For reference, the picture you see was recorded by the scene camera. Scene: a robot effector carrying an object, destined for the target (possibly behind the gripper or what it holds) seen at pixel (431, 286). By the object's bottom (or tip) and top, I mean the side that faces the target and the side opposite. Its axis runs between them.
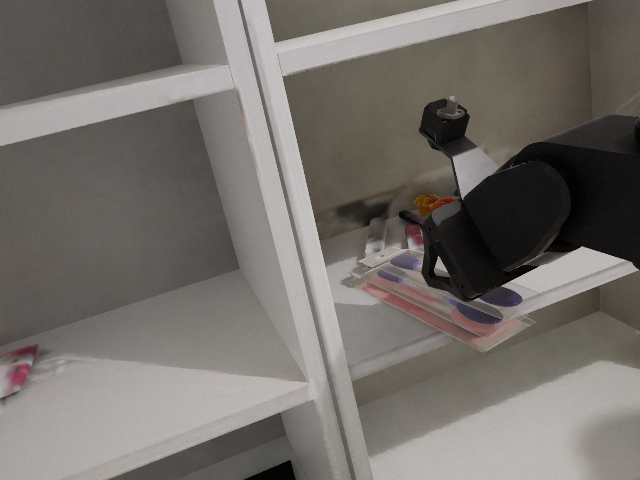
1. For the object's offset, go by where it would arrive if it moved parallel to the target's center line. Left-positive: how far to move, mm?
6.4 mm
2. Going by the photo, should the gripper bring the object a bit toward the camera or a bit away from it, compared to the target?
A bit toward the camera, 7.7 mm.
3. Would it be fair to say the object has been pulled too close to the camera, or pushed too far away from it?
pushed
